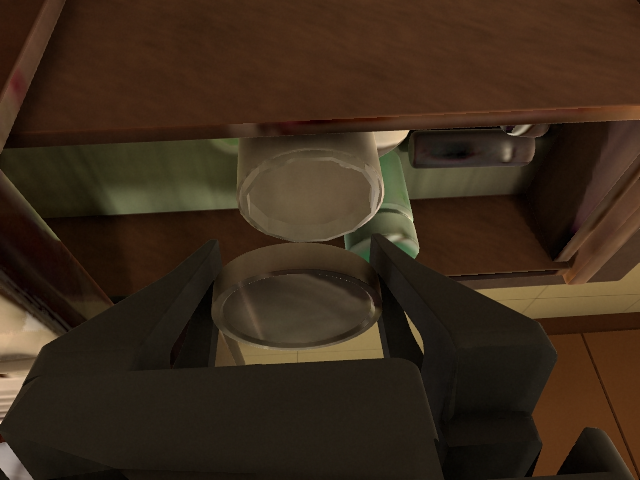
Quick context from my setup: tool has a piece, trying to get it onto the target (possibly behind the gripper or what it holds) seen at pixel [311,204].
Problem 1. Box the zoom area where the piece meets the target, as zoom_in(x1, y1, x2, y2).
zoom_in(210, 90, 480, 360)
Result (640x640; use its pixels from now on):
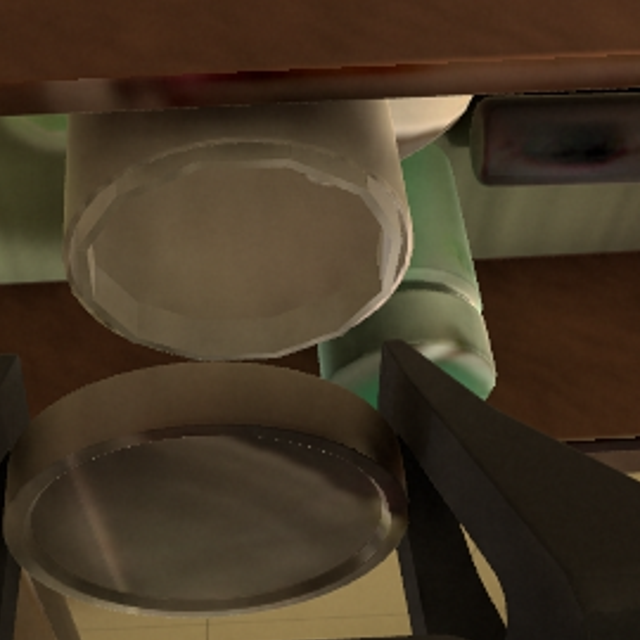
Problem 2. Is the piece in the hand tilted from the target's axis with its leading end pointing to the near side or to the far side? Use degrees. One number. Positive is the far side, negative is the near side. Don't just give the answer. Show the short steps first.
If it were straight, the piece would be seen about 62° from end-on
It's seen about 59° from end-on
Its rear end leans 62 - 59 = 3° to the near side, so its leading end points to the far side
So: 3
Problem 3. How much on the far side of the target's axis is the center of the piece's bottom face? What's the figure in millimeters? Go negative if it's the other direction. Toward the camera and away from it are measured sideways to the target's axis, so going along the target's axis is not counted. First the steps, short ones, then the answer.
Leading end at (206, 476), target at (240, 272)
Gap along the axis ≈ 27.6 mm
Pushed straight on, it lands at (198, 312)
Its miss has a component of 37.6 px to the far side
Scale that way ≈ 4.13 px/mm
Offset = 37.6 / 4.13 = 9.1 mm
So: 9.1
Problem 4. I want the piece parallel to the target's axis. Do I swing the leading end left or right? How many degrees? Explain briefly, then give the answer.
Leading end at (206, 476)
10 mm back along its center line: (209, 542)
If it were straight, that would be at (209, 544)
The difference has a component of 0.6 px left
At about 7.66 px/mm, that's 0.6 / 7.66 = 0.1 mm
Its rear end leans asin(0.1 / 10) = 1° that way, so its leading end points right
So: Left, 1°
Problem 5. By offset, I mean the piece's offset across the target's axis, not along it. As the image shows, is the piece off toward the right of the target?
No
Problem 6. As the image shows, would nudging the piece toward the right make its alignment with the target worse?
No
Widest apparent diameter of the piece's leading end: 392 px
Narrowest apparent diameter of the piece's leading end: 202 px
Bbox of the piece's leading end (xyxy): [8, 360, 400, 564]
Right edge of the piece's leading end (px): (399, 464)
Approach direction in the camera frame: [-0.07, -0.83, 0.56]
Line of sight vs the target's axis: 52°
